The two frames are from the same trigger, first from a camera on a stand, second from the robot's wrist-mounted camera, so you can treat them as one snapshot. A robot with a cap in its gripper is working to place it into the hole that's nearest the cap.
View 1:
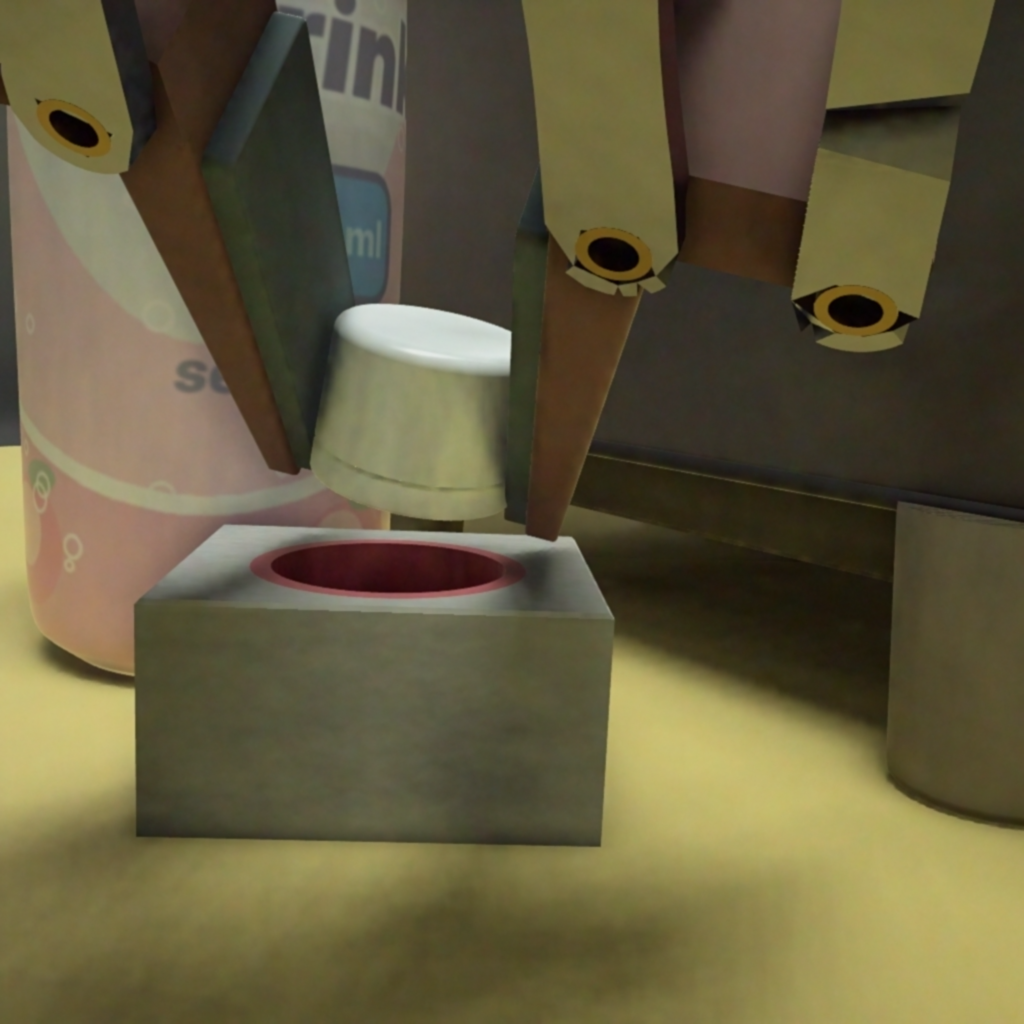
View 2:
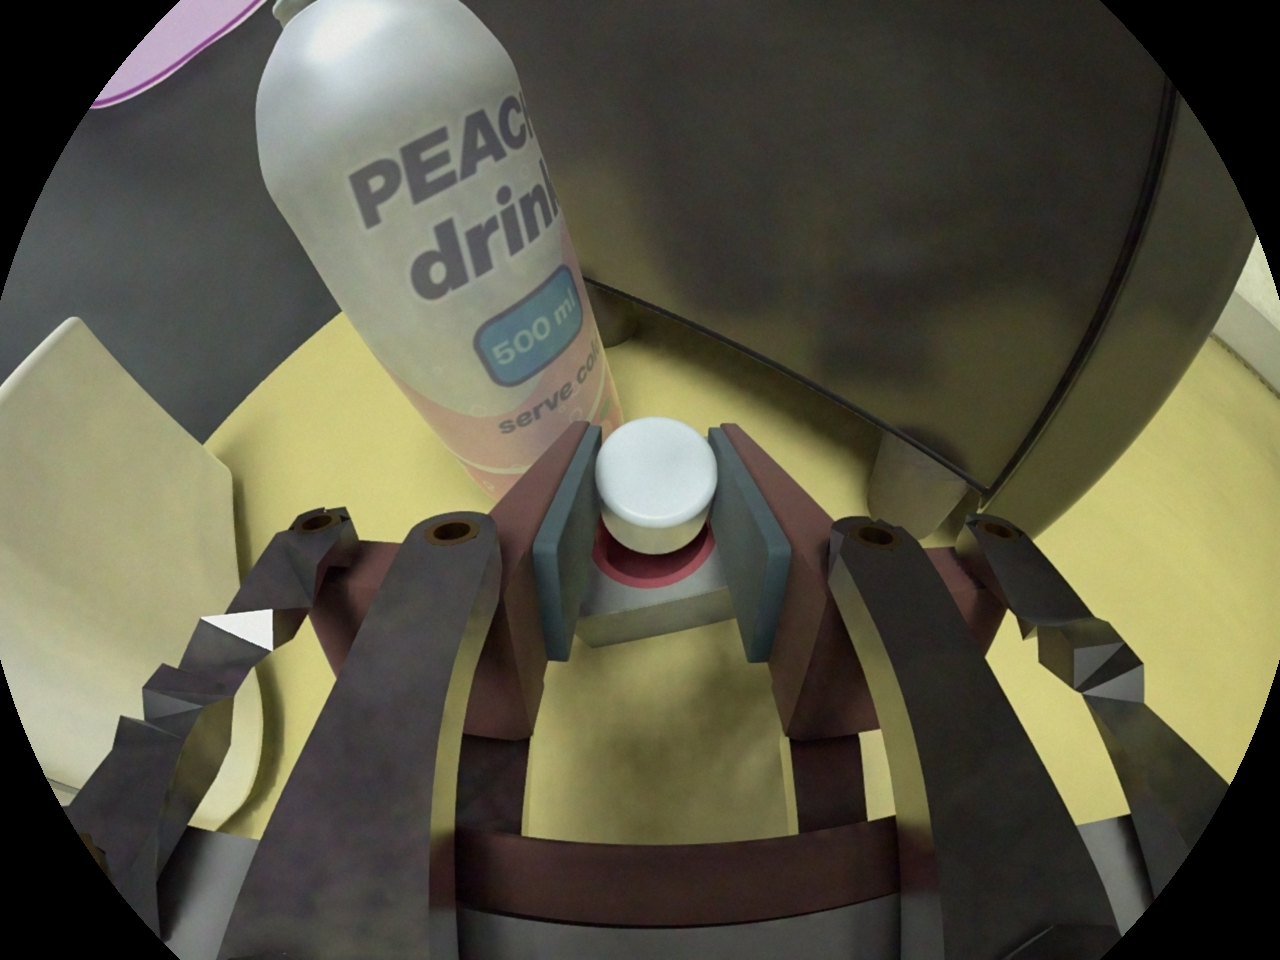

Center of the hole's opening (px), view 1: (389, 565)
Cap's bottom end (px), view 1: (411, 479)
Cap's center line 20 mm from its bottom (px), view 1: (439, 330)
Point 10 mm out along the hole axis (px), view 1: (391, 490)
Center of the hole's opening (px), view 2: (651, 525)
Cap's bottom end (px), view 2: (654, 502)
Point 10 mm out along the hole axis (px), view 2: (644, 506)
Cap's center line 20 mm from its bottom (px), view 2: (656, 466)
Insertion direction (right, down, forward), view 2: [0.19, 0.56, 0.81]
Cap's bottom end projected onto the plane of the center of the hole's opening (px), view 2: (661, 524)
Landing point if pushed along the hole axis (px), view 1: (409, 567)
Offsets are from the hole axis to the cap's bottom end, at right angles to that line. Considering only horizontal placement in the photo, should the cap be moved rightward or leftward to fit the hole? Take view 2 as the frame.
It should be moved leftward.
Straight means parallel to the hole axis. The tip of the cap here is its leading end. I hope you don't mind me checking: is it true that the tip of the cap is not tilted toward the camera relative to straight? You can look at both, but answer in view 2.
Yes
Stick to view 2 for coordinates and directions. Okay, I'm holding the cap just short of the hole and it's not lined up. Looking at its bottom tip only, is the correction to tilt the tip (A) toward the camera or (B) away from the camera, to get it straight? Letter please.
A
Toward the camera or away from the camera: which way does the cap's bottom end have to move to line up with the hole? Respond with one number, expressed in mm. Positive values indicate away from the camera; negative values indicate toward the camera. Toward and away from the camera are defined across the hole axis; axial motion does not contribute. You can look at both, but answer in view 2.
0.8
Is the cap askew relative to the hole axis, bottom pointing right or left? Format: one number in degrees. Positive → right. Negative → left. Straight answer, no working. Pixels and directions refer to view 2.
-7
